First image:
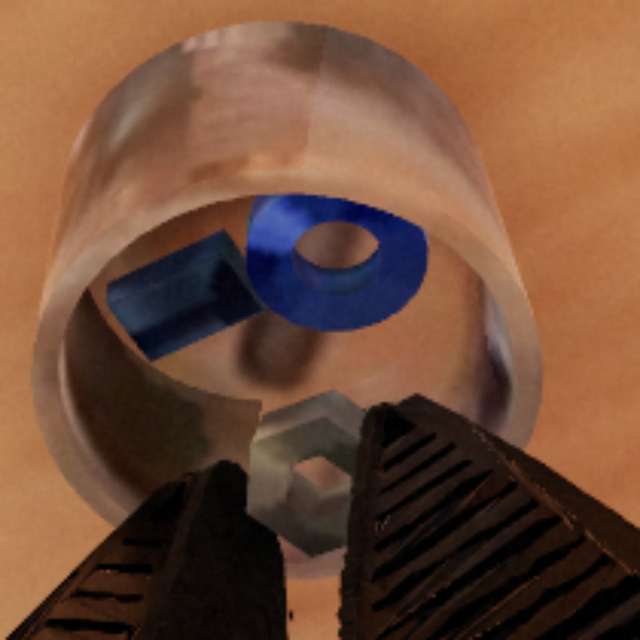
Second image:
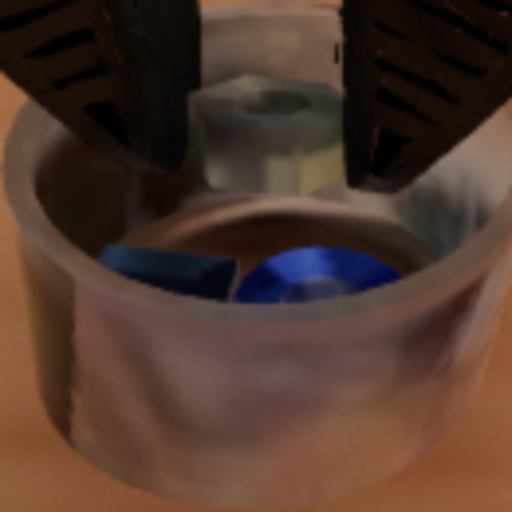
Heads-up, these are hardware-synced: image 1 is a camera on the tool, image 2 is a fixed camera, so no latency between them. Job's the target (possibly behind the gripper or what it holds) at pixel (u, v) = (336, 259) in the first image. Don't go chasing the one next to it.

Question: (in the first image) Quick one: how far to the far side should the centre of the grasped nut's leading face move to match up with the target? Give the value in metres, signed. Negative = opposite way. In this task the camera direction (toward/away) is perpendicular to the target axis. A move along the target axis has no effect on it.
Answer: -0.006
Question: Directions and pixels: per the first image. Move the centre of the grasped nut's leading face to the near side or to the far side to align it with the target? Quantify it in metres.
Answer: 0.006 m to the near side
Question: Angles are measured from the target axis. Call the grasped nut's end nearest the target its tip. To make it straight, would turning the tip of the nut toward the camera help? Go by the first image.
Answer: Yes
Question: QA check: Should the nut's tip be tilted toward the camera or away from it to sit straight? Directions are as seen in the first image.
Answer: The tip should be tilted 14° toward the camera.
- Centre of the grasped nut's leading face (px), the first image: (327, 459)
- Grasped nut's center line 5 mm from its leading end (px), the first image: (317, 488)
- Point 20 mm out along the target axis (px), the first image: (335, 408)
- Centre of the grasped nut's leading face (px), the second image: (271, 164)
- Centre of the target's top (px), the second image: (325, 306)
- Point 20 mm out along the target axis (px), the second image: (329, 117)
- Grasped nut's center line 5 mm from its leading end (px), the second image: (273, 102)
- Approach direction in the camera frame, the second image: [-0.06, 0.74, 0.68]
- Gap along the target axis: 0.019 m
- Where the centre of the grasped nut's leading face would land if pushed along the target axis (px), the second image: (272, 344)
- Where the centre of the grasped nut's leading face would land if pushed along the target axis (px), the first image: (328, 318)
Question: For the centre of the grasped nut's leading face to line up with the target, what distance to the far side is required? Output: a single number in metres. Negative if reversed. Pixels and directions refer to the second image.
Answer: 0.005
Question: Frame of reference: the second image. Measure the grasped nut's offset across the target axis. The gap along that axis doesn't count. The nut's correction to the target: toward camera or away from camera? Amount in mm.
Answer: Away from camera, 5 mm.
